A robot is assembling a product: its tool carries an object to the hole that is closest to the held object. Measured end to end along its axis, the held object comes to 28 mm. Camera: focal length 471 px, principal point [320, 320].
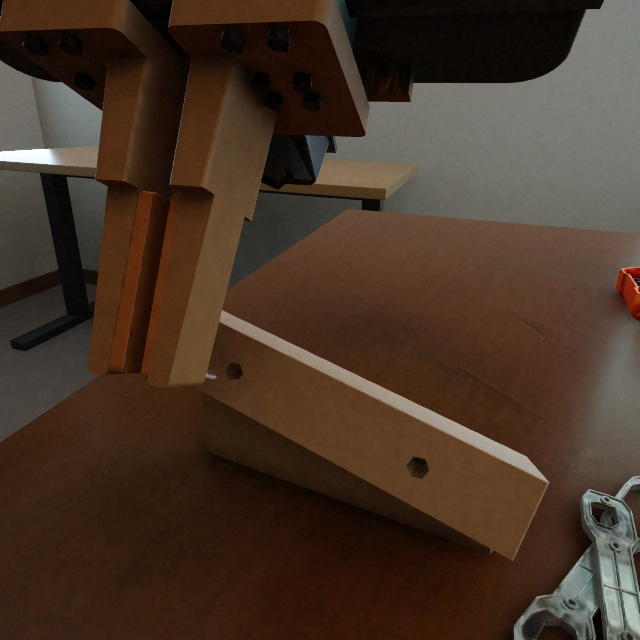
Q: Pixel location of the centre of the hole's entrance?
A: [233, 372]
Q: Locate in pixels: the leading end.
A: [214, 376]
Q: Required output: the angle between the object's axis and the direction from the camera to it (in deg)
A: 27.9
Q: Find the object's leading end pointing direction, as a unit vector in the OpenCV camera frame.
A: [0.25, 0.22, 0.94]
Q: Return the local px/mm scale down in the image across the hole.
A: 3.5
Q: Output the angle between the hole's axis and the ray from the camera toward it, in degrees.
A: 25.3
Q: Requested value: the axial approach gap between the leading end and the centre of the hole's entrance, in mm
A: 15.1
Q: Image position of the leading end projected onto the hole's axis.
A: [208, 372]
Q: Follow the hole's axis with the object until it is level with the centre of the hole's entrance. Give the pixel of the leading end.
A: [240, 375]
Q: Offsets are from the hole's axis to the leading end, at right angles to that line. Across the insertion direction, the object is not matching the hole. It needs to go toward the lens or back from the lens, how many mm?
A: Back from the lens, 1.9 mm.
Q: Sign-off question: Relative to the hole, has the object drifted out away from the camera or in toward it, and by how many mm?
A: In toward the camera, 1.9 mm
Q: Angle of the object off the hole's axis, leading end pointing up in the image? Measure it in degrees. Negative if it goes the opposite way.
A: -7.2
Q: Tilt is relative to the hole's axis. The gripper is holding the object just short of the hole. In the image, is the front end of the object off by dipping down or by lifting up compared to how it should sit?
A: down
